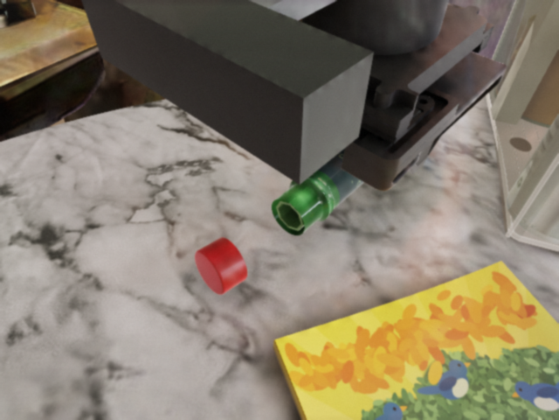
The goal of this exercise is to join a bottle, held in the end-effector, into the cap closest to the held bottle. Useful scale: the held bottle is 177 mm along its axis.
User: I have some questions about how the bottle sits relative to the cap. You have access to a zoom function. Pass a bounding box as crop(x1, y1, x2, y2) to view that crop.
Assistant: crop(190, 140, 380, 330)
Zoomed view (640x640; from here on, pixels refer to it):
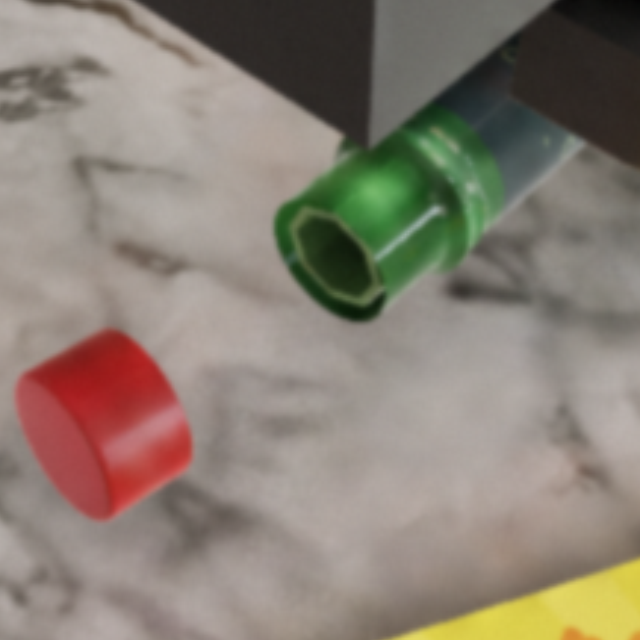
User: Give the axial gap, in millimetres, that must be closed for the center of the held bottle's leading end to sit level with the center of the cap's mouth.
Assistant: 35.6 mm
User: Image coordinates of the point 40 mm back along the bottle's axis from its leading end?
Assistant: (484, 131)
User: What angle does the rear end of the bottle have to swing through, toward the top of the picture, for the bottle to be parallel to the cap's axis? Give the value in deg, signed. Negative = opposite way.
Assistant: -8
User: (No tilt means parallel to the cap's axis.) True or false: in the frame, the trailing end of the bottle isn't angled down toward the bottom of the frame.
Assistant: True
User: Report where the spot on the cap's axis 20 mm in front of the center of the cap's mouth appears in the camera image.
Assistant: (248, 335)
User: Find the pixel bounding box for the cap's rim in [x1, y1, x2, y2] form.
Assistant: [93, 330, 191, 470]
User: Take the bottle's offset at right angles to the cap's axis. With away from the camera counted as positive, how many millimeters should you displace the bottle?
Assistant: 5.0 mm
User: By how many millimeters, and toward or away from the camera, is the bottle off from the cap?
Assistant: 5.0 mm toward the camera.
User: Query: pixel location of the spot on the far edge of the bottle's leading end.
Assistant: (296, 281)
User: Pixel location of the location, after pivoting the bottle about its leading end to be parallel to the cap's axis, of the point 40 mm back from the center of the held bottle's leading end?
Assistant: (503, 157)
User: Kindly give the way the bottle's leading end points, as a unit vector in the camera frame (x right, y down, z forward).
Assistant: [-0.66, 0.53, -0.53]
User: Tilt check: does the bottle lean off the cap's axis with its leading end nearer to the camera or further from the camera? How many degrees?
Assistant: 0 deg
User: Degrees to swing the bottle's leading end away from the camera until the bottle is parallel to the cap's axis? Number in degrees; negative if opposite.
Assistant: 0
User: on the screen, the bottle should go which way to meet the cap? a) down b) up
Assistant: a
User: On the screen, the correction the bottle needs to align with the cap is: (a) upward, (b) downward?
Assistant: (b) downward
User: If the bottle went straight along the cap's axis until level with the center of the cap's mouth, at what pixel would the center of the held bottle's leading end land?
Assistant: (141, 373)
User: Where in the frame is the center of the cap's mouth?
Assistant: (141, 400)
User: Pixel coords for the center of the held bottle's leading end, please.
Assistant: (328, 261)
